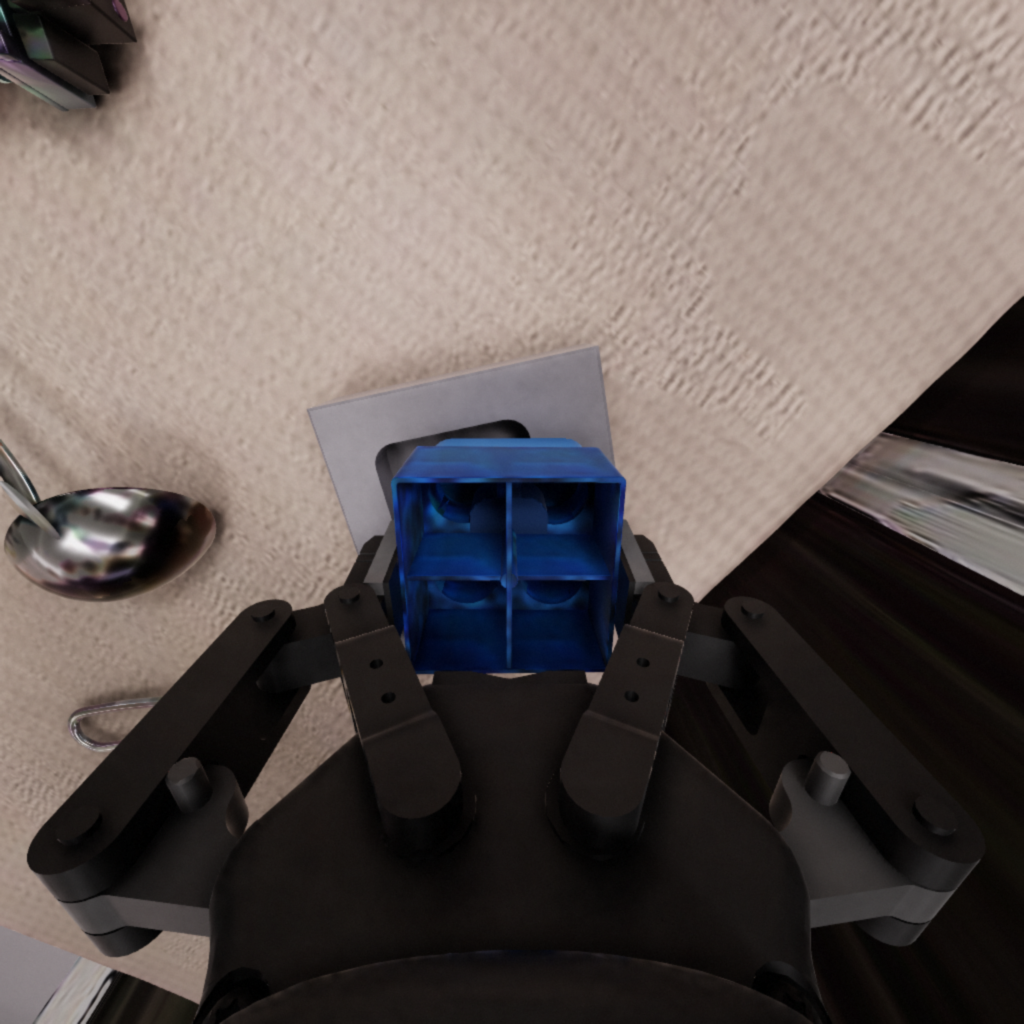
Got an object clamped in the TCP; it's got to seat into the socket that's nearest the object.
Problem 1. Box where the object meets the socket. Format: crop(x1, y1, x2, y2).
crop(280, 290, 760, 770)
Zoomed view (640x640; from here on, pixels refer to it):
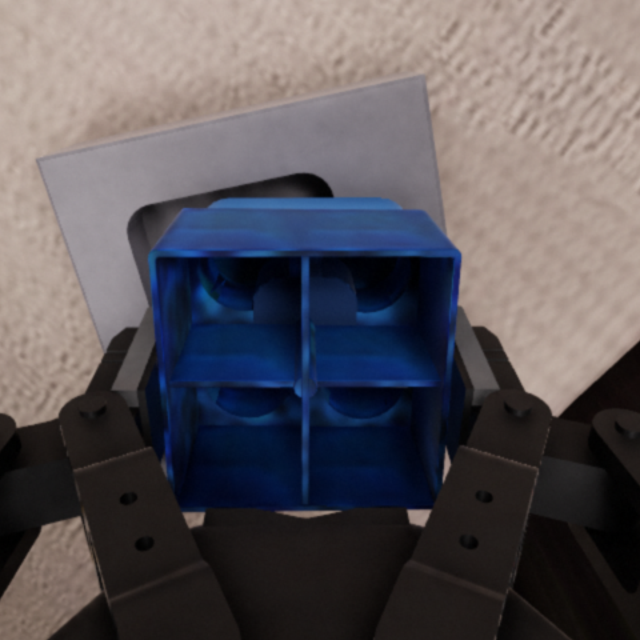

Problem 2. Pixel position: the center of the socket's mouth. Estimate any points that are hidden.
(248, 290)

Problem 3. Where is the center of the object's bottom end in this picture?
(304, 299)

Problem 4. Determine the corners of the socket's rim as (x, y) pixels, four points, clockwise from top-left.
(118, 210), (328, 166), (366, 363), (178, 398)

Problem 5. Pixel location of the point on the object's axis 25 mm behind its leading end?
(305, 332)

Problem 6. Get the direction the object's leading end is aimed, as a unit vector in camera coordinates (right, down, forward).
[-0.01, -0.34, 0.94]

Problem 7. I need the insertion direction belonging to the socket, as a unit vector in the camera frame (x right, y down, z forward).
[-0.01, -0.35, 0.94]

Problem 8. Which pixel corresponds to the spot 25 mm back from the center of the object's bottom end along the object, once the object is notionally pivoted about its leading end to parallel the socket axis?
(304, 332)

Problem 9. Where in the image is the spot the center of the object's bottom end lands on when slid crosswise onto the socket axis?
(248, 291)

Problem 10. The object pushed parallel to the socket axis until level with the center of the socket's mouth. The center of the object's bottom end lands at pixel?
(304, 298)

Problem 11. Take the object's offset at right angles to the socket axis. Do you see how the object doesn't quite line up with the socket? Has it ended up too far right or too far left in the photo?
It's ended up too far right.

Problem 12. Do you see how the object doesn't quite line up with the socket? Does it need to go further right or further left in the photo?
It needs to go further left.

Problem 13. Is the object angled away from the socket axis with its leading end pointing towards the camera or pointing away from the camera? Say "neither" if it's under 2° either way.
neither

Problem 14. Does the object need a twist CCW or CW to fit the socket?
It needs a 12° twist CCW.

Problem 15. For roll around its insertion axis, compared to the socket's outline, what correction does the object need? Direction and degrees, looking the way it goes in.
Counterclockwise 12°
